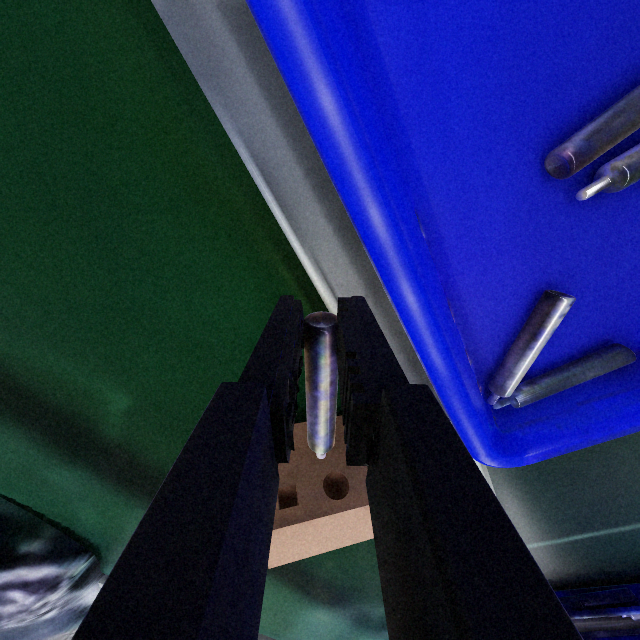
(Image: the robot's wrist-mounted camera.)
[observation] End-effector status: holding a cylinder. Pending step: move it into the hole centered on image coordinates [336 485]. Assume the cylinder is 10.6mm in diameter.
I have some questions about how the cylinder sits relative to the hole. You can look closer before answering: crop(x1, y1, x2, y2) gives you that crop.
crop(200, 380, 390, 570)
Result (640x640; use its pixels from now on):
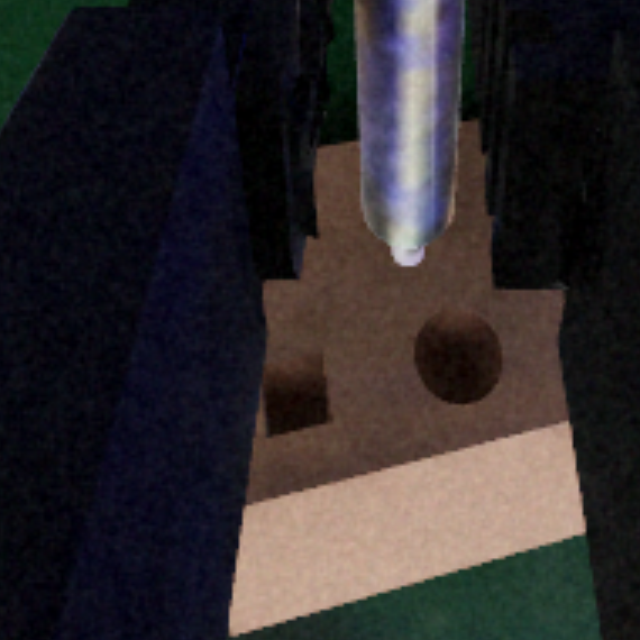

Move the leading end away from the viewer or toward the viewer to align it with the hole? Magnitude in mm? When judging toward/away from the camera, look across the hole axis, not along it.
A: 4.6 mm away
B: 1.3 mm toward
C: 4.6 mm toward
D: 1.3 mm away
A

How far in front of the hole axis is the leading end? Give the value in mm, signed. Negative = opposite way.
+4.6

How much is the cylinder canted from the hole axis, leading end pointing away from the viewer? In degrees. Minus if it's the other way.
+1
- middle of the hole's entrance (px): (458,354)
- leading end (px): (408,256)
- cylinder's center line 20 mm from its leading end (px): (408,149)
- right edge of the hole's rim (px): (503,359)
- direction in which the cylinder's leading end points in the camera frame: [0.00, 0.87, 0.49]
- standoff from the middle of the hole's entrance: 29.8 mm
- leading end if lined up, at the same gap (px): (469,227)
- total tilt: 1°
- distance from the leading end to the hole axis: 8.8 mm
